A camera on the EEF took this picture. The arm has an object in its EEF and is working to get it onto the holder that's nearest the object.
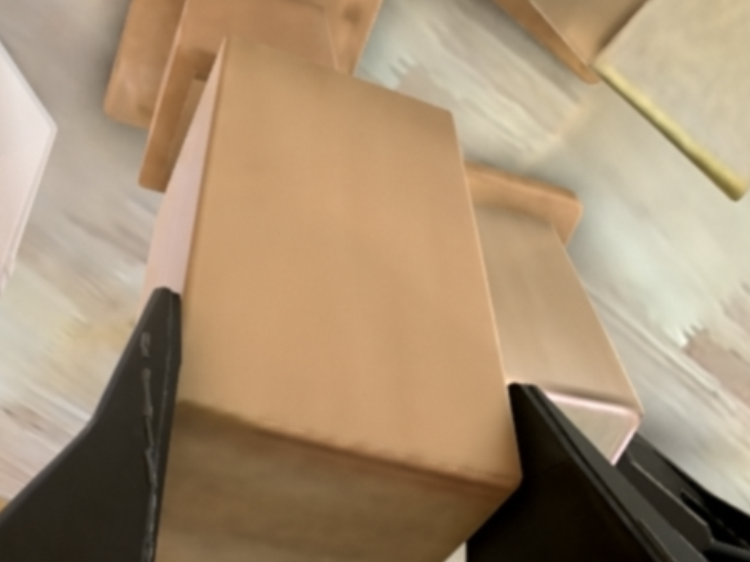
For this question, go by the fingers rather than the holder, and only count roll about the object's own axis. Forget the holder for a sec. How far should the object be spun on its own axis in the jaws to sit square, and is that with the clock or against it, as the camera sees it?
1.6 degrees against the clock
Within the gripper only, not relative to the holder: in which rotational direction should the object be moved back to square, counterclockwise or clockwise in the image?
Counterclockwise
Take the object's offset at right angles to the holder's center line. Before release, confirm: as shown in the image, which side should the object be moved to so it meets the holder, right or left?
Left
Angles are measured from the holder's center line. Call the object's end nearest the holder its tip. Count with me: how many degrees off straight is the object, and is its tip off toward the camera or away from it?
8.7 degrees, toward the camera.
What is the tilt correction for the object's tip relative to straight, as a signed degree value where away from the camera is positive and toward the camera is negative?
+8.7°
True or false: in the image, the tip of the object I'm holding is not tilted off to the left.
True
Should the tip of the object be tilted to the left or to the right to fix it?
The tip should be tilted to the left.
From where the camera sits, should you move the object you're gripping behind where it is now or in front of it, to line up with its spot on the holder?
In front
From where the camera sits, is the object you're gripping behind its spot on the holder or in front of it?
Behind
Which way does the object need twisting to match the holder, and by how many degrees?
Counterclockwise, 2.6°
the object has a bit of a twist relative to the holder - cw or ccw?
cw
